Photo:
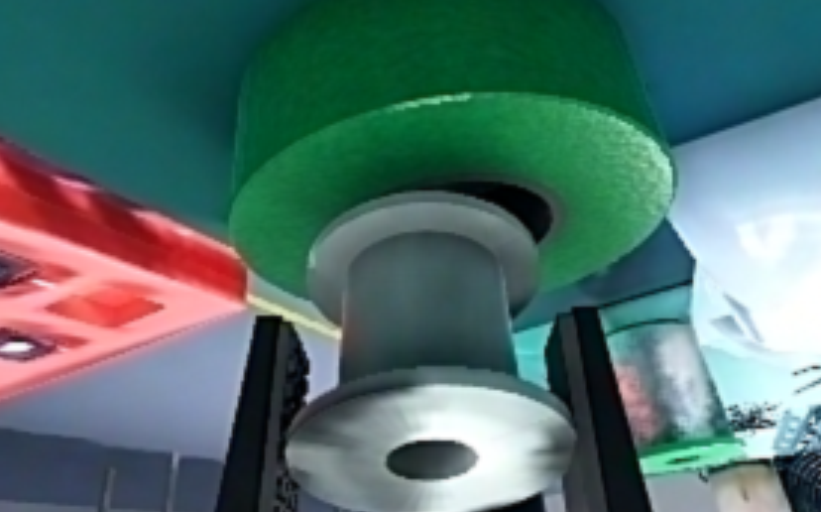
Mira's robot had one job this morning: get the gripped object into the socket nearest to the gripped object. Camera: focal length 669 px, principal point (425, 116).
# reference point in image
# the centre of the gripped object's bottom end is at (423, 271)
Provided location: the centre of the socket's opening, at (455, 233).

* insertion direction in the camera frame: [-0.10, -0.79, 0.60]
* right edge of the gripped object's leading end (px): (538, 261)
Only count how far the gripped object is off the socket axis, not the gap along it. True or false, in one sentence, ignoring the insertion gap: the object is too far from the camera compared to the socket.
False, it is not too far from the camera.
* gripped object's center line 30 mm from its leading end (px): (429, 406)
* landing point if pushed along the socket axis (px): (415, 193)
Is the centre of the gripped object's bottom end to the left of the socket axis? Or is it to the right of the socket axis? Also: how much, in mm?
left, 9 mm
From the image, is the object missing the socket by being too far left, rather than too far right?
Yes
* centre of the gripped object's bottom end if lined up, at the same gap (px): (465, 305)
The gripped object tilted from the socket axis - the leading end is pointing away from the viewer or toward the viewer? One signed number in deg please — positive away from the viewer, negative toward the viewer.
14
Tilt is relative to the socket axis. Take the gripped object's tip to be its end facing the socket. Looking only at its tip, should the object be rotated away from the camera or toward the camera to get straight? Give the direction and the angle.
Toward the camera, 14°
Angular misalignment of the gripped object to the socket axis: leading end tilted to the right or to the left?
right
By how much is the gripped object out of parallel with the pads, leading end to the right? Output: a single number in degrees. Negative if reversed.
-1
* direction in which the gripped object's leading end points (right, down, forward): [-0.04, -0.63, 0.77]
